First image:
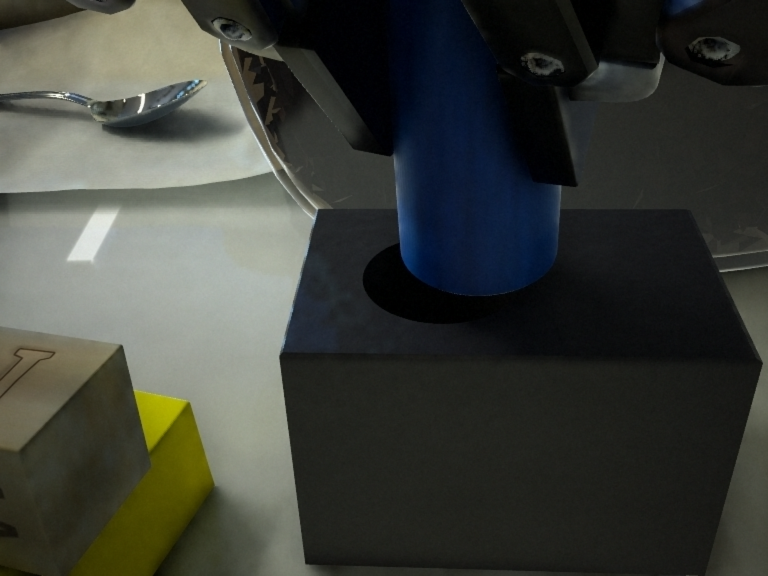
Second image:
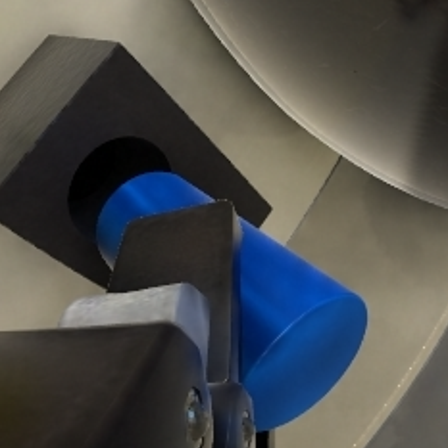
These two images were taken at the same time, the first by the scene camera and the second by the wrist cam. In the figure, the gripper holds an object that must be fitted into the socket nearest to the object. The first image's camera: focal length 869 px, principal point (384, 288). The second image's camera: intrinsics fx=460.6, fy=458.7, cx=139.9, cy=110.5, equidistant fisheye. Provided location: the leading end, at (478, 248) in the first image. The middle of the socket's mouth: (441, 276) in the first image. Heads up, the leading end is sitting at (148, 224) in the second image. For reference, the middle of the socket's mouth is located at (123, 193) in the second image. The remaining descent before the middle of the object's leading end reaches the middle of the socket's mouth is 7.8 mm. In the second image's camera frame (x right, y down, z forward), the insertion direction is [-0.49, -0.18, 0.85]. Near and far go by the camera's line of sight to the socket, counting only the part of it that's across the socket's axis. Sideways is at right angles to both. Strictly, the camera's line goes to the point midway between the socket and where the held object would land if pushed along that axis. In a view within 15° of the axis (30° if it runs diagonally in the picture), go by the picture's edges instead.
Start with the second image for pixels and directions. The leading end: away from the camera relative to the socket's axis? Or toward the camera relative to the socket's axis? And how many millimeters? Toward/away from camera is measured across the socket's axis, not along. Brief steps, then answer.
The second image: leading end at (148, 224), socket at (123, 193)
The first image: leading end at (478, 248), socket at (441, 276)
Let g be the gap along the axis, d the offset away from the second image's camera, and s the offset downward in the second image
s ≈ 2.4 mm
In the second image it looks 10.0 mm out along the axis: 0.57 g + 0.82 d - 0.01 s = 10.0
In the first image it looks 5.3 mm out along the axis: 0.83 g + 0.01 d - 0.55 s = 5.3
Solving: g = 7.9 mm, d = 6.7 mm
Answer: 6.7 mm away
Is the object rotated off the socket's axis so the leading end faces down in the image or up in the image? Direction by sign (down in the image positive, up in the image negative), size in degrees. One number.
-4
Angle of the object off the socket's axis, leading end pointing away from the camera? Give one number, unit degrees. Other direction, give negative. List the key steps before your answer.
If it were straight, the object would be seen about 39° from end-on
It's seen about 37° from end-on
Its tail end leans 39 - 37 = 2° toward the camera, so its leading end points away from the camera
Answer: 2
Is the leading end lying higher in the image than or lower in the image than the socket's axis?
lower
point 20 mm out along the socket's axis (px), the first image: (442, 185)
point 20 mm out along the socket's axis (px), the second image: (163, 222)
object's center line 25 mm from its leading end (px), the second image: (199, 272)
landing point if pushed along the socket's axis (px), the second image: (134, 213)
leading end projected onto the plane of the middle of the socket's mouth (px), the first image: (476, 283)
